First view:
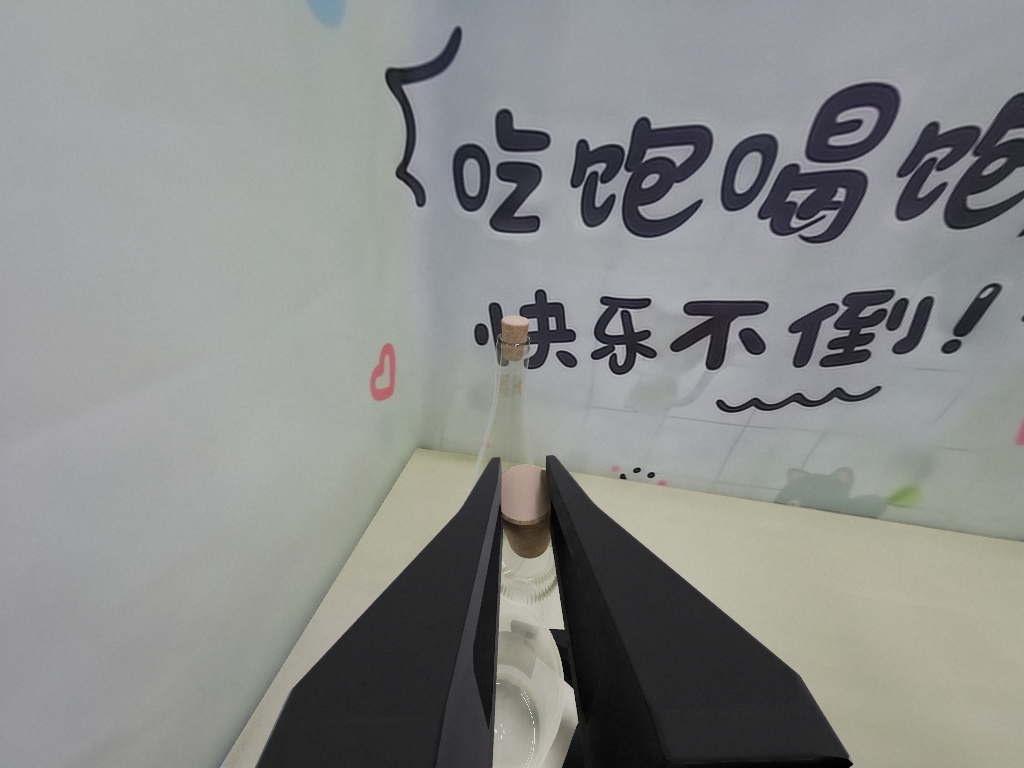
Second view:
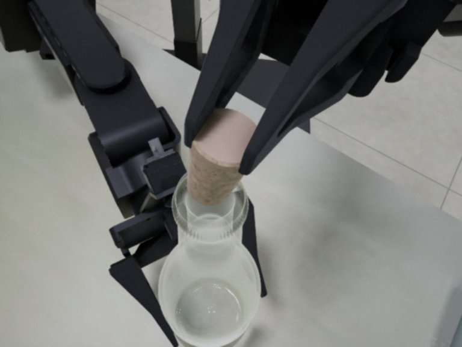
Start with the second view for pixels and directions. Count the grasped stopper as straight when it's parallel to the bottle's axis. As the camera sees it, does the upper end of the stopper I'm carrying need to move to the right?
No
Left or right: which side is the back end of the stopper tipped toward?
Right
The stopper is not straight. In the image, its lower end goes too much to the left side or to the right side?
left
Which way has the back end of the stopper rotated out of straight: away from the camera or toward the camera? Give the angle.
Away from the camera, 2°
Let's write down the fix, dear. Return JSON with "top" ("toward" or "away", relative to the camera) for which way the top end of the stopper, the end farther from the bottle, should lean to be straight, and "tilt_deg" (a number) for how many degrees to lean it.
{"top": "toward", "tilt_deg": 2}
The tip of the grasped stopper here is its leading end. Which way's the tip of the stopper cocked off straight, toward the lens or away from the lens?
Toward
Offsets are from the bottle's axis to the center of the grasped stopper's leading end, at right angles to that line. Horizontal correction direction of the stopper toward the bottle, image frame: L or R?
R
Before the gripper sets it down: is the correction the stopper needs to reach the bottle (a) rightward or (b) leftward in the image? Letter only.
a
